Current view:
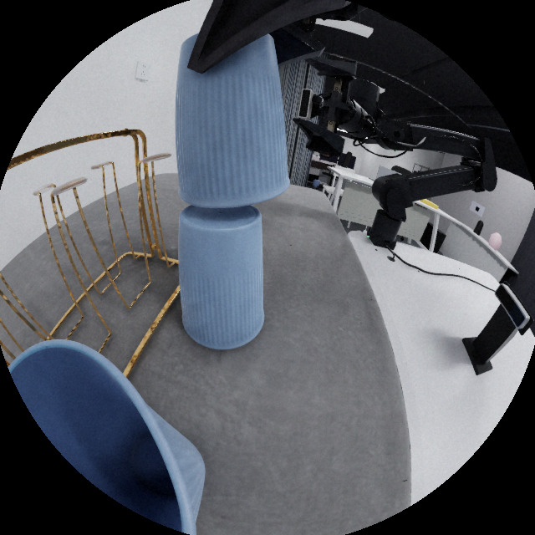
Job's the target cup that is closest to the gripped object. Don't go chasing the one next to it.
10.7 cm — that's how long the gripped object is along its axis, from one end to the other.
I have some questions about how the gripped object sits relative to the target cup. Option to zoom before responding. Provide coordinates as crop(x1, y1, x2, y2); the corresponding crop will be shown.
crop(110, 60, 340, 290)
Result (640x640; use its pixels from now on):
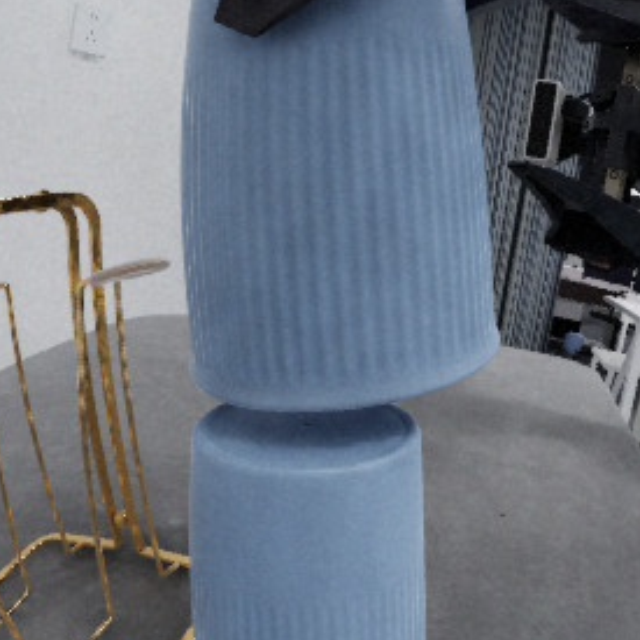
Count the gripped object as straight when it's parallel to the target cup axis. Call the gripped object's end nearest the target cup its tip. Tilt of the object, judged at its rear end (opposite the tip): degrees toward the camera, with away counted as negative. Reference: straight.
9°
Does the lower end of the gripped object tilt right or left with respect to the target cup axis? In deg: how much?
Right, 8°
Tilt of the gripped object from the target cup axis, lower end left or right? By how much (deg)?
Right, 8°
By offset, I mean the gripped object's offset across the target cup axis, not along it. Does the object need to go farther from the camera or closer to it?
Closer to the camera, by 23.0 mm.
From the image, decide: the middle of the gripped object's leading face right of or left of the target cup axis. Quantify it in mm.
Right, 8.5 mm
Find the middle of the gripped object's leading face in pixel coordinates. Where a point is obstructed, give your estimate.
[343, 339]
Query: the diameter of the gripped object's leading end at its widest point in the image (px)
309 px
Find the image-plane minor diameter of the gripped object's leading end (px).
117 px
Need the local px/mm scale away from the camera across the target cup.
1.5
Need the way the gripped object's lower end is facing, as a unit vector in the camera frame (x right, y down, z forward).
[-0.01, 0.68, 0.74]
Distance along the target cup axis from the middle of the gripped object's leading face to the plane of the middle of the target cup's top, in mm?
15.9 mm
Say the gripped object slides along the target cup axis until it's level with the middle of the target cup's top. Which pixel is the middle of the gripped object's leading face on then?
[340, 393]
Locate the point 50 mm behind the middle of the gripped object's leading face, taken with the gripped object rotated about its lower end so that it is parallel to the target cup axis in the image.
[359, 159]
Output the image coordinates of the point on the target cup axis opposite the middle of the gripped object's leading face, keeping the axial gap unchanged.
[308, 358]
